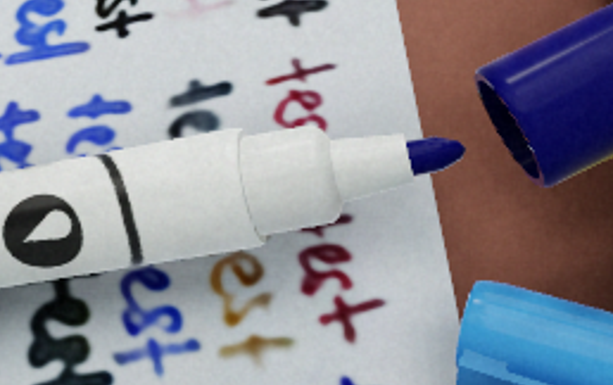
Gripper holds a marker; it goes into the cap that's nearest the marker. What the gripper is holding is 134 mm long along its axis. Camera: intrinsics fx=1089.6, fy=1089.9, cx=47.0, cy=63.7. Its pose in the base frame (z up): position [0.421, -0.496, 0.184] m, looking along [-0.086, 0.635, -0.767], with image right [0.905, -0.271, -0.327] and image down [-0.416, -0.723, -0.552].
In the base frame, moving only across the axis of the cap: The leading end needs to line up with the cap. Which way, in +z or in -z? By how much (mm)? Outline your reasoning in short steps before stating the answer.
Move down in the image ≈ 0.1 mm, along [0.04, -0.90, -0.44]
Move away from the camera ≈ -0.1 mm, along [0.08, 0.45, -0.89]
z: 0.1 × -0.44 + -0.1 × -0.89 = 0.0 mm
Final answer: 0.0 mm
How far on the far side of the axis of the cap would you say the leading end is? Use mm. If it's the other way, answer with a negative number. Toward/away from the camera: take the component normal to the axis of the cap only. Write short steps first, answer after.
Leading end at (466, 148), cap at (507, 129)
Gap along the axis ≈ 5.3 mm
Pushed straight in, it lands at (507, 128)
Its miss has a component of 0.1 px away from the camera
Scale that way ≈ 1.47 px/mm
Offset = 0.1 / 1.47 = 0.1 mm
Final answer: 0.1
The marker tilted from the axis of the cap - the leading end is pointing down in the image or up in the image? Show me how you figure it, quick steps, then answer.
Leading end at (466, 148)
50 mm back along its center line: (88, 214)
If it were straight, that would be at (108, 322)
The difference has a component of 107.7 px up in the image
At about 7.56 px/mm, that's 107.7 / 7.56 = 14.2 mm
Its back end leans asin(14.2 / 50) = 16° that way, so its leading end points down in the image
Final answer: down
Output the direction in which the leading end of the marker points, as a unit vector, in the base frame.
[0.95, -0.31, 0.08]
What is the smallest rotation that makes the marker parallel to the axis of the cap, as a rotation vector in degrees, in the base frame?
[-2, -1, 18]
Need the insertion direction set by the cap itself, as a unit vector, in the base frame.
[1.00, 0.00, 0.09]
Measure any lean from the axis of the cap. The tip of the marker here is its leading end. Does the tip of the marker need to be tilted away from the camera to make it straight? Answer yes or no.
yes
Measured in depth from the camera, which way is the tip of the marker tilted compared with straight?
Toward the camera
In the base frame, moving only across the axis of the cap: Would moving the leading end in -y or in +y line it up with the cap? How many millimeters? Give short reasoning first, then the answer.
Move down in the image ≈ 0.1 mm, along [0.04, -0.90, -0.44]
Move away from the camera ≈ -0.1 mm, along [0.08, 0.45, -0.89]
y: 0.1 × -0.9 + -0.1 × 0.45 = -0.1 mm
Final answer: -y, 0.1 mm
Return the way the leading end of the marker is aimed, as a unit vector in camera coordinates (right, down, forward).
[0.92, -0.21, -0.34]
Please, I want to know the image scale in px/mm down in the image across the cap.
8.4
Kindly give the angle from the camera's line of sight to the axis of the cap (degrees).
80°
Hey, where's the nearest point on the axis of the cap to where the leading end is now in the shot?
(467, 149)
